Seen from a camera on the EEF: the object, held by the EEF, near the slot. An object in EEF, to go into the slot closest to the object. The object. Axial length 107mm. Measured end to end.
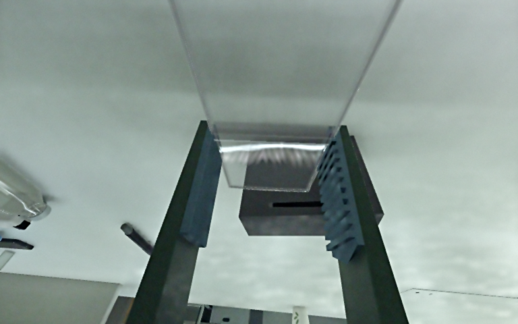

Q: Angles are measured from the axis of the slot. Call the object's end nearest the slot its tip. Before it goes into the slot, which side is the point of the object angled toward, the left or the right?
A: It's angled toward the left.

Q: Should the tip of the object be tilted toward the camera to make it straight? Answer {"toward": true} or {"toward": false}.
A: {"toward": true}

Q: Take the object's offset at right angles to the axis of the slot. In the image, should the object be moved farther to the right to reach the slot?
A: Yes

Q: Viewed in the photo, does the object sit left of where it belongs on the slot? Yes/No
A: Yes

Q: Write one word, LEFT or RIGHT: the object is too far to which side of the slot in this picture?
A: LEFT

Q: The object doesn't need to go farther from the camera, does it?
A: No, it doesn't.

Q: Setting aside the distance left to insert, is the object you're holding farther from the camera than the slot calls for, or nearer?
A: Farther

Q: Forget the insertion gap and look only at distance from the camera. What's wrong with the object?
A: Too far from the camera.
